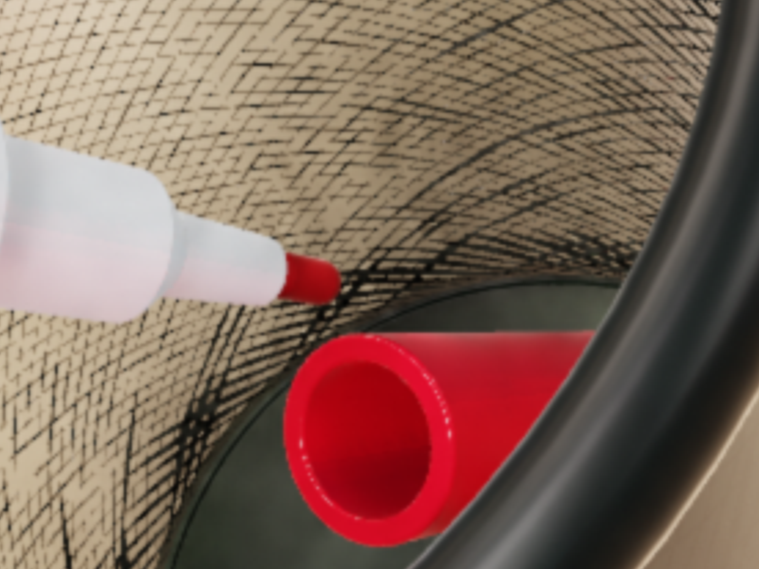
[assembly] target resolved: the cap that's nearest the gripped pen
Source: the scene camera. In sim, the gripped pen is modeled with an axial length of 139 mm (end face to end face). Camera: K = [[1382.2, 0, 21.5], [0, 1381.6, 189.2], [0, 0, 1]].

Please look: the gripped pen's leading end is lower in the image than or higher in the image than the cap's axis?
higher
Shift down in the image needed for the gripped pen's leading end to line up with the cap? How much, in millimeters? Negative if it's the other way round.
+12.1
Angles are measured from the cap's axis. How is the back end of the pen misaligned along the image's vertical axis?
Tilted up
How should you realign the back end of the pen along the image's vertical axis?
Tilt it down
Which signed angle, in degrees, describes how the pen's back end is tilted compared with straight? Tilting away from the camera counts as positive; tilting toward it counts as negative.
+5.8°
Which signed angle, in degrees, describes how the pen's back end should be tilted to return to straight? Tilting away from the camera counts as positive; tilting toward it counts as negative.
-5.8°
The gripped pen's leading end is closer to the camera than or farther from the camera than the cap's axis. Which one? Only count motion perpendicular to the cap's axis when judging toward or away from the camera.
closer
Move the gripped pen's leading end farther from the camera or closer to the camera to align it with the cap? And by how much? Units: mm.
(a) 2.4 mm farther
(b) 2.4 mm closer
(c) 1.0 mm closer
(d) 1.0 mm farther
a
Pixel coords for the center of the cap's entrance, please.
(362,439)
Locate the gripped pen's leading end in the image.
(333,284)
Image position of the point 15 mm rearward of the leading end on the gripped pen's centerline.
(180,256)
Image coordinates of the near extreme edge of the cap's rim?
(428,437)
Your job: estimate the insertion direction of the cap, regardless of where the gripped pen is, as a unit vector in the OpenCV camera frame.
[0.79, 0.03, 0.62]
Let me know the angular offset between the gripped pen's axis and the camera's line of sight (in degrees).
46.4
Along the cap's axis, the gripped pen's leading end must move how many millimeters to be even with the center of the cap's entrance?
4.4 mm
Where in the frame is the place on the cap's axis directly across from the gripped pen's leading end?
(326,444)
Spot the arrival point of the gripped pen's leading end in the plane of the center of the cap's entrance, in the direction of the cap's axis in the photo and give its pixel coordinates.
(369,284)
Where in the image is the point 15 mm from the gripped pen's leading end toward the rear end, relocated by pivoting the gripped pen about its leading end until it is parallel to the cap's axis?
(196,288)
